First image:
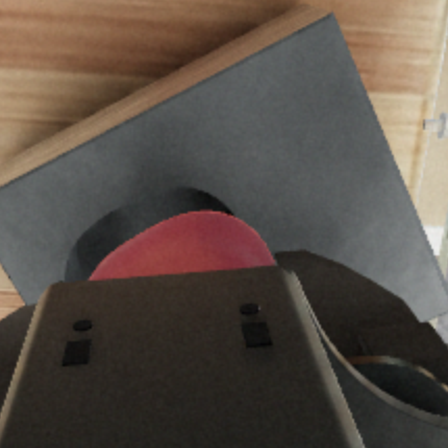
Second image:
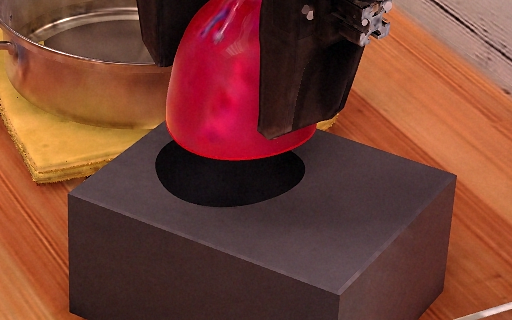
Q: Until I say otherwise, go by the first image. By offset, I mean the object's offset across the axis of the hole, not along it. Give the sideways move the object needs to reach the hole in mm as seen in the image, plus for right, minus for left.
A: -5 mm
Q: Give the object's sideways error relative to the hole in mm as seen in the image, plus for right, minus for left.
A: +5 mm
